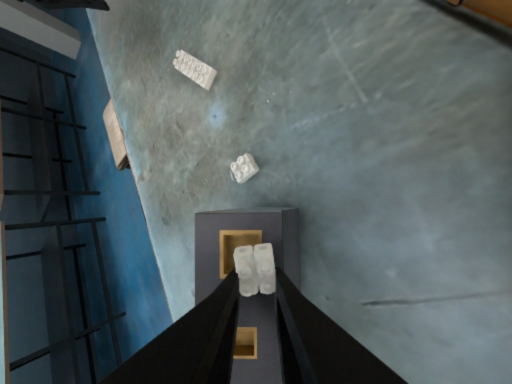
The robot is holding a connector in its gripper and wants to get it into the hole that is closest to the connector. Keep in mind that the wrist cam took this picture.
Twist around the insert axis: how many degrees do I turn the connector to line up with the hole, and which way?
7°, clockwise

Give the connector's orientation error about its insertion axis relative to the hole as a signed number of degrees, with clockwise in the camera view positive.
-7°

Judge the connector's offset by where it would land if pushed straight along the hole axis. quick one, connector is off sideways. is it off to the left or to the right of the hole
to the right

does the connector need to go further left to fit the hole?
yes

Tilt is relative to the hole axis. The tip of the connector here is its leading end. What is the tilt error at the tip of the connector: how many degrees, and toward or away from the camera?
14° toward the camera

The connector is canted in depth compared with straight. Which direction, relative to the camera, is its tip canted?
Toward the camera

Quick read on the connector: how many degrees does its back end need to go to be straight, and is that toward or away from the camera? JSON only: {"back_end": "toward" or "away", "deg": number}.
{"back_end": "toward", "deg": 14}

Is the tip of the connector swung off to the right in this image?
No.

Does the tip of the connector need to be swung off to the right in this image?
Yes.
